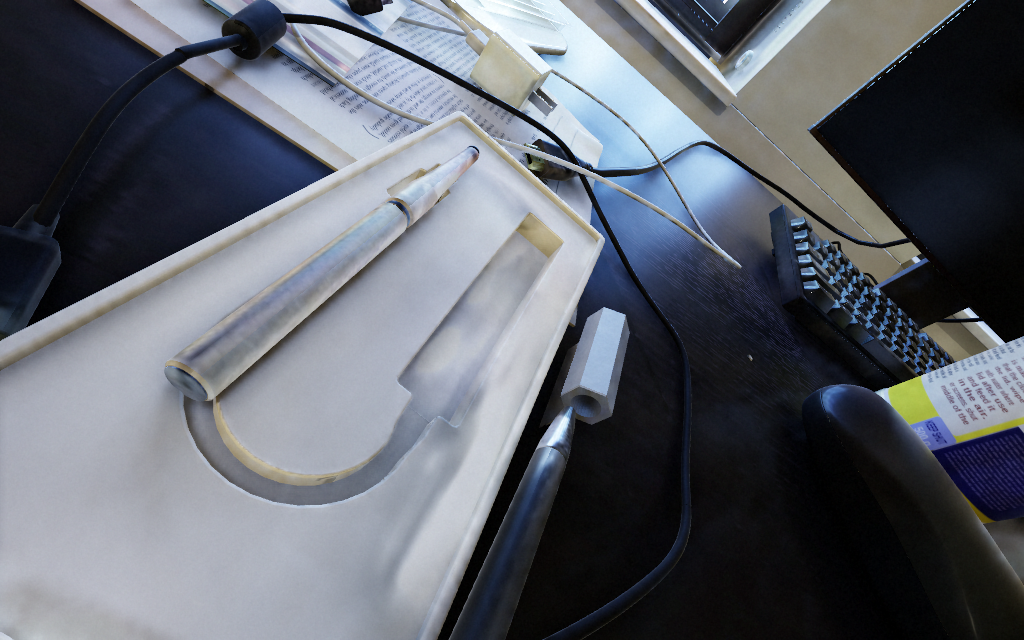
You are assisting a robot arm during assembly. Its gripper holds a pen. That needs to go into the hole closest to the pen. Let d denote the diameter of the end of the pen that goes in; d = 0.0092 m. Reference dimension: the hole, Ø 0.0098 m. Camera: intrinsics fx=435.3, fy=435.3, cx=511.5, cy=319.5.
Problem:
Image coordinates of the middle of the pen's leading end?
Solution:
(569, 411)
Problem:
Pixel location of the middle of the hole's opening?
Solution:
(585, 406)
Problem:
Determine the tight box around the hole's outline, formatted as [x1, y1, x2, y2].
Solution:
[570, 394, 601, 417]
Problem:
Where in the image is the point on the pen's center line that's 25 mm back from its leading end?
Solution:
(546, 468)
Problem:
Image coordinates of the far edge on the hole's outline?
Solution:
(582, 416)
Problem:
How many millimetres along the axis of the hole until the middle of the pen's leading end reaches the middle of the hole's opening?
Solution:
4.6 mm
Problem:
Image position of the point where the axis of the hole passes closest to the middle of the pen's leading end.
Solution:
(582, 417)
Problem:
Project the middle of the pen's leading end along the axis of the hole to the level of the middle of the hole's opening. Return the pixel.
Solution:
(572, 400)
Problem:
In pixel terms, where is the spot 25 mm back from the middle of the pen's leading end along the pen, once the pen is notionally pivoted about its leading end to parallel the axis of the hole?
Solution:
(547, 479)
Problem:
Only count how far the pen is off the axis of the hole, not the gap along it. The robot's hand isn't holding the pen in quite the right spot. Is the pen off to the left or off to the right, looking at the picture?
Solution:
It's off to the left.
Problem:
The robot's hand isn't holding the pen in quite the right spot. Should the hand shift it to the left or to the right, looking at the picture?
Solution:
It should shift it to the right.
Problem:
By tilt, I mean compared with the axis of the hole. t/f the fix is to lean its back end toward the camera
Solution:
false
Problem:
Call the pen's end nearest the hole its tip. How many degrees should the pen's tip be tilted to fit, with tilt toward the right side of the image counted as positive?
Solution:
-2.6°
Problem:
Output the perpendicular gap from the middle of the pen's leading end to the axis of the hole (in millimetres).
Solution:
4.4 mm
